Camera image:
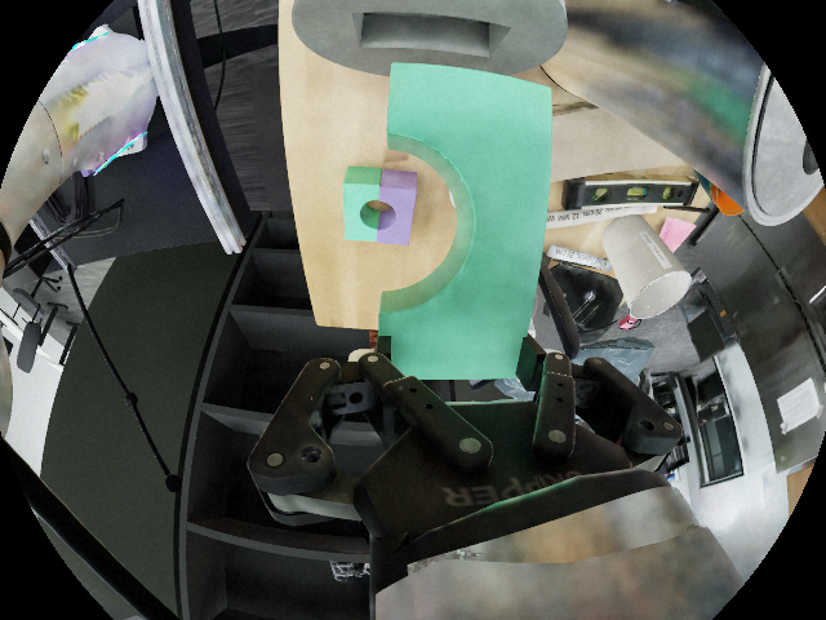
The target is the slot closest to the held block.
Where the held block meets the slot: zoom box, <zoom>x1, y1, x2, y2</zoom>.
<zoom>210, 0, 720, 510</zoom>
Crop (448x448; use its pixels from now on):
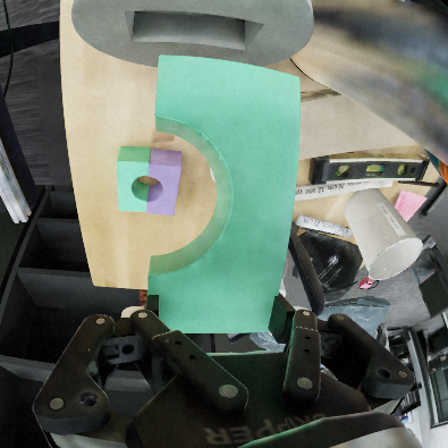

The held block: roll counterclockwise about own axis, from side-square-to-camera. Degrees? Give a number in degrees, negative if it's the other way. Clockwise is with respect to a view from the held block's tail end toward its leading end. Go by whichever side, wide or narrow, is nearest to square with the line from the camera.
-12
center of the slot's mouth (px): (192, 29)
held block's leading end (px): (225, 73)
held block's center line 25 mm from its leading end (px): (224, 112)
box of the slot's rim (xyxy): [123, 11, 264, 50]
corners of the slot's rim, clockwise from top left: (123, 11), (264, 24), (245, 50), (131, 41)
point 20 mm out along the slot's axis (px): (190, 55)
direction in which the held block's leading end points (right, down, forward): [0.05, -0.94, -0.33]
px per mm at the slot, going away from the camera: 0.8
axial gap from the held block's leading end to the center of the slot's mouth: 3.12 cm
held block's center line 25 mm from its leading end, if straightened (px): (224, 112)
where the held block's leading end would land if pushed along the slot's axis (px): (226, 31)
